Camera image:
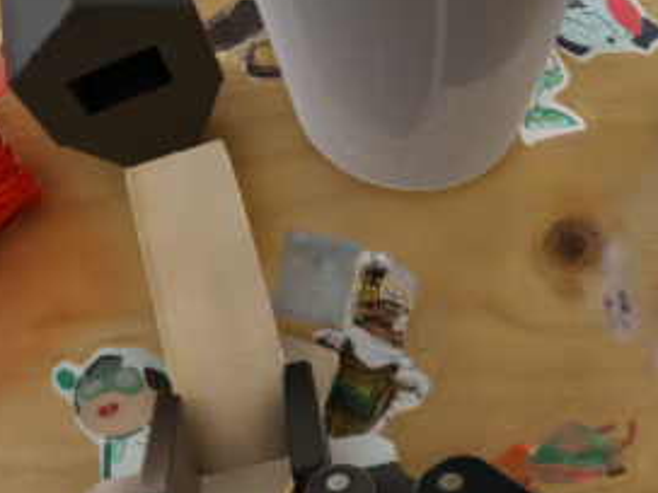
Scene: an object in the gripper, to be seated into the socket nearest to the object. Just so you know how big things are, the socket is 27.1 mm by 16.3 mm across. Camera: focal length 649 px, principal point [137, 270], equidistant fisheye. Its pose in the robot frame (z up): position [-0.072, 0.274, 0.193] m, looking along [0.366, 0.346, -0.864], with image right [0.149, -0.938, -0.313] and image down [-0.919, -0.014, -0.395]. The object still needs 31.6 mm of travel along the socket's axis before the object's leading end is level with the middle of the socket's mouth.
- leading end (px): [178, 164]
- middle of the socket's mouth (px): [120, 82]
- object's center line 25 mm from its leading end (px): [201, 256]
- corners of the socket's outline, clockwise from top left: [64, 83], [155, 45], [174, 81], [88, 116]
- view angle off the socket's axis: 45.8 deg
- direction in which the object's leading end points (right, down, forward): [-0.20, -0.94, 0.28]
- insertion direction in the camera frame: [-0.19, -0.87, 0.46]
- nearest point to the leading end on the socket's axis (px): [142, 169]
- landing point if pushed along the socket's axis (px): [152, 78]

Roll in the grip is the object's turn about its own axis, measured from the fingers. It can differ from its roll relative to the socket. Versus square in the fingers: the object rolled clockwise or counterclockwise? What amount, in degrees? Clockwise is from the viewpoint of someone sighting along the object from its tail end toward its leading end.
counterclockwise, 1.0 deg

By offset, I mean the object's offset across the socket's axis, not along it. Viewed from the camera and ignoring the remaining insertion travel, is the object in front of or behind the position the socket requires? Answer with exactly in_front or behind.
behind

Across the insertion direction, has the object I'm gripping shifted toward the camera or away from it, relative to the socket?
It has shifted away from the camera.

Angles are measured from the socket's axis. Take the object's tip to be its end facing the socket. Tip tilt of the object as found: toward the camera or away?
As found, the tip is tilted 11.5° toward the camera.

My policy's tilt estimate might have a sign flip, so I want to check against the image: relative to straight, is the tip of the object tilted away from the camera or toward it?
The tip is tilted toward the camera.

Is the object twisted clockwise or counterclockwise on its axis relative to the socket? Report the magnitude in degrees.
clockwise, 1.6 deg

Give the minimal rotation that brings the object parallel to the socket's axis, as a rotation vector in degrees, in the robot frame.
[-4, 11, 3]

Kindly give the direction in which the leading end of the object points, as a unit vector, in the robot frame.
[0.93, 0.30, 0.20]

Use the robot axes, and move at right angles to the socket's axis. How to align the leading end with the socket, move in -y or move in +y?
+y

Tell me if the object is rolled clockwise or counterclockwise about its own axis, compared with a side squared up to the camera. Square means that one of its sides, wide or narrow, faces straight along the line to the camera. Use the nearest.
counterclockwise
